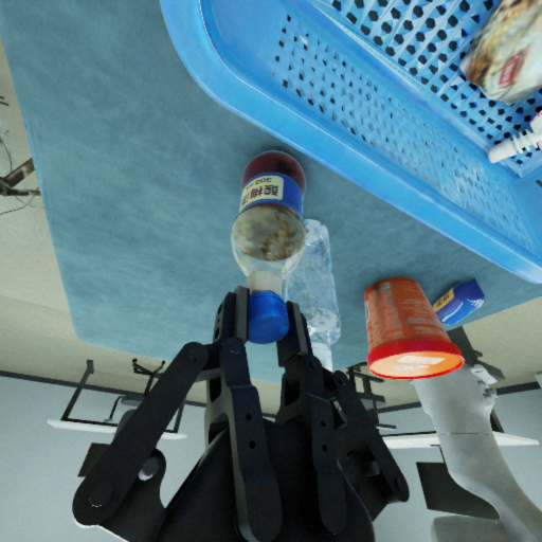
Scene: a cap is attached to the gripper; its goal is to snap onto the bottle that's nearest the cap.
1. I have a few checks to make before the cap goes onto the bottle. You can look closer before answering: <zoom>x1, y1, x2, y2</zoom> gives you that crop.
<zoom>200, 240, 310, 350</zoom>
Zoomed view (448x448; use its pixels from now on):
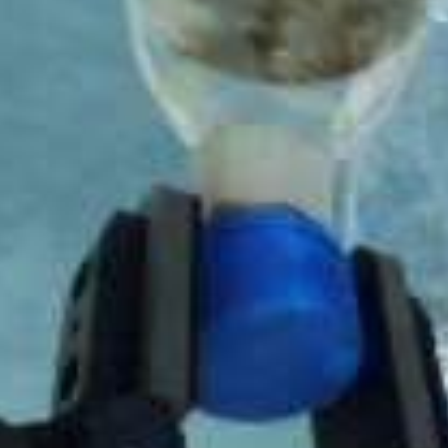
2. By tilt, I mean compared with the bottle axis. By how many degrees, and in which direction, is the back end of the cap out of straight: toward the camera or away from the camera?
12°, toward the camera
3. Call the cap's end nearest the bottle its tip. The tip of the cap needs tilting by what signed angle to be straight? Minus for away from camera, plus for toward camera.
+12°
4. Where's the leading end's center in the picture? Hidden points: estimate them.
[254, 277]
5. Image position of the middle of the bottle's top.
[256, 242]
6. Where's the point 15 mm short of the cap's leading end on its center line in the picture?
[263, 353]
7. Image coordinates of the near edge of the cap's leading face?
[257, 209]
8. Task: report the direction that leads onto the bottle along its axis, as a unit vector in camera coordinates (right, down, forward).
[0.06, -0.78, 0.63]
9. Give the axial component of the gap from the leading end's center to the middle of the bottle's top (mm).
5 mm
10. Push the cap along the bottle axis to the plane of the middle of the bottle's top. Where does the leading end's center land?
[257, 249]
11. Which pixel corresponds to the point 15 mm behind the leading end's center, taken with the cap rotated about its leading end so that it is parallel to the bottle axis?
[247, 363]
